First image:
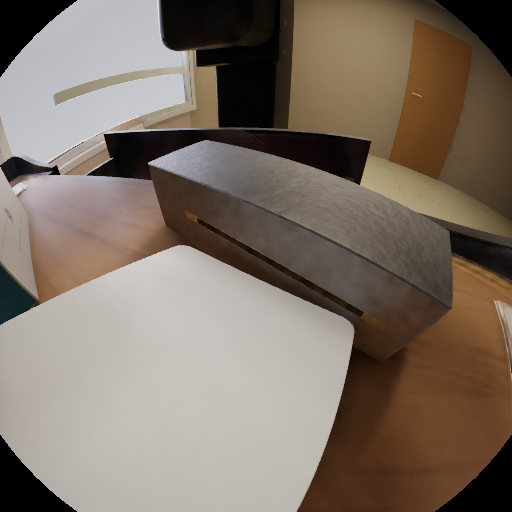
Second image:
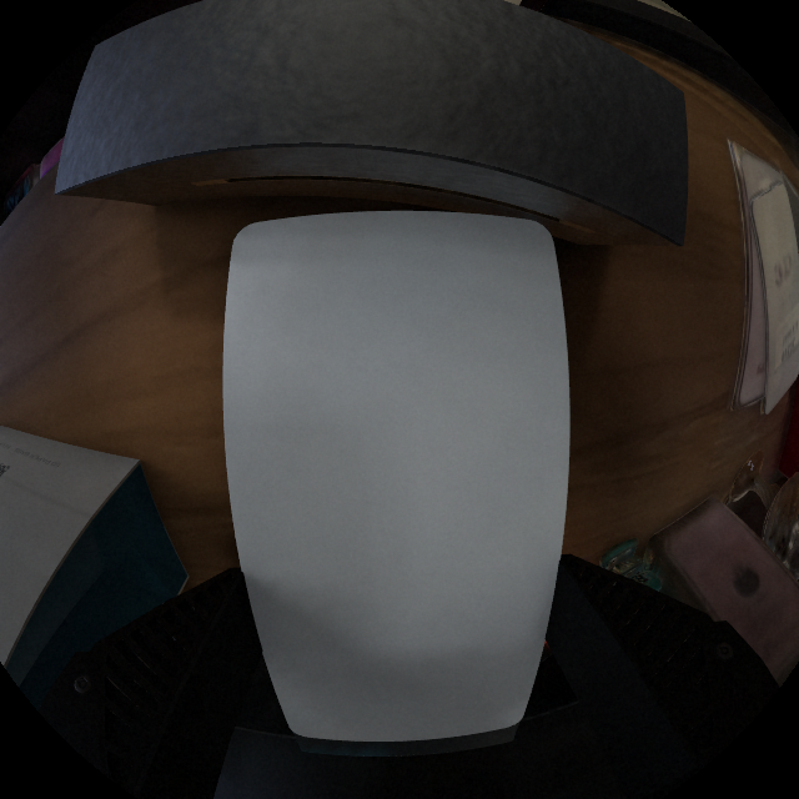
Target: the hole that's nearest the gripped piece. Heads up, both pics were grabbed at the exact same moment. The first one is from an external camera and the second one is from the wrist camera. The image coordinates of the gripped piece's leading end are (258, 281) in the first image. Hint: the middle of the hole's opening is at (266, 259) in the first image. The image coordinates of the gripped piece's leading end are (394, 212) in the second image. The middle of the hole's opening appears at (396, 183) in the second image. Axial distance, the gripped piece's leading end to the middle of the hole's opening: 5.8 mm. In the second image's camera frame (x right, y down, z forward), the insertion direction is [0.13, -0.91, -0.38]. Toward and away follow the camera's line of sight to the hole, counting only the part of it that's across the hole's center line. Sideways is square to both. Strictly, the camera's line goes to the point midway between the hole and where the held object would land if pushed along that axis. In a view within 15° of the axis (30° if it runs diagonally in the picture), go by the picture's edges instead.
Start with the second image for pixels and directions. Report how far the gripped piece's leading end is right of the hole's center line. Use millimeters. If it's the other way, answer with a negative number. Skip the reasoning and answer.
0
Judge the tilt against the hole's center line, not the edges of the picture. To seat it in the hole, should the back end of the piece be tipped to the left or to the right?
left
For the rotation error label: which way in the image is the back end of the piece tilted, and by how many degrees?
Right, 7°
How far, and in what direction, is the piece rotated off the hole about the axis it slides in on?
2 degrees counterclockwise
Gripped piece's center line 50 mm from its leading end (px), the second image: (399, 422)
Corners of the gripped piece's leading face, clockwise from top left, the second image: (245, 223), (540, 220), (535, 225), (249, 228)
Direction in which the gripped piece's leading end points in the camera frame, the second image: [-0.03, -1.00, 0.00]
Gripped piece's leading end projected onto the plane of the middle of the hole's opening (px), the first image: (266, 272)
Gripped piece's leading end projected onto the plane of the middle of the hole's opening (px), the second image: (397, 191)
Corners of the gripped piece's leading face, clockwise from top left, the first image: (188, 244), (349, 318), (345, 324), (187, 250)
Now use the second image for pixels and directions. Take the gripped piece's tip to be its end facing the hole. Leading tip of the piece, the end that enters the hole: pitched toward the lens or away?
Away
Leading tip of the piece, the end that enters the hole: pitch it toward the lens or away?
Toward the lens
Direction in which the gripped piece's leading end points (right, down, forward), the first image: [0.46, -0.30, 0.83]
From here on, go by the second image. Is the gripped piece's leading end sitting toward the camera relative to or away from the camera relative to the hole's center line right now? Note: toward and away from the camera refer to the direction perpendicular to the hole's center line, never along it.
Away
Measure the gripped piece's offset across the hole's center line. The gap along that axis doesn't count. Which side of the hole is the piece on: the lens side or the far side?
the far side
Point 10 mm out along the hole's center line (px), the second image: (391, 225)
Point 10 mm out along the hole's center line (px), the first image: (250, 276)
